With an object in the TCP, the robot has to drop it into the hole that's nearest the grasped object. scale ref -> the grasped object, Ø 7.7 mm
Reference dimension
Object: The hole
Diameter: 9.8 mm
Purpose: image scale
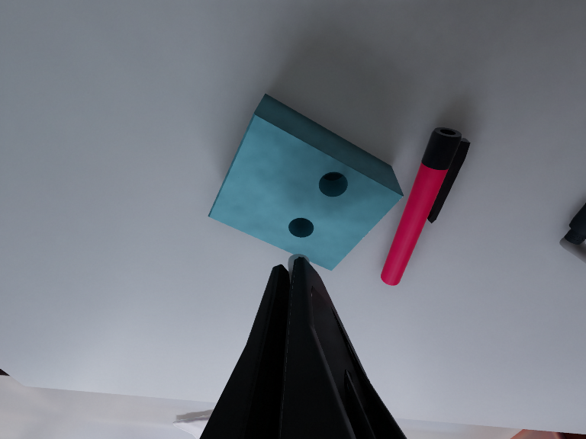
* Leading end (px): [298, 261]
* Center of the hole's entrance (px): [301, 227]
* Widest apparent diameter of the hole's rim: 25 px
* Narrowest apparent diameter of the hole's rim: 20 px
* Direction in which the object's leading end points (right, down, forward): [0.07, -0.63, 0.77]
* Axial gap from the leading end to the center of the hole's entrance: 13.1 mm
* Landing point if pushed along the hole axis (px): [300, 237]

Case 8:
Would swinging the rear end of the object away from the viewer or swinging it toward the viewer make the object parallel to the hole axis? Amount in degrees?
1.3 degrees toward

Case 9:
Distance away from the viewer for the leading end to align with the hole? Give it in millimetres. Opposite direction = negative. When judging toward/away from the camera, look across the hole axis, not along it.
-4.9
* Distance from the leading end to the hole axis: 4.9 mm
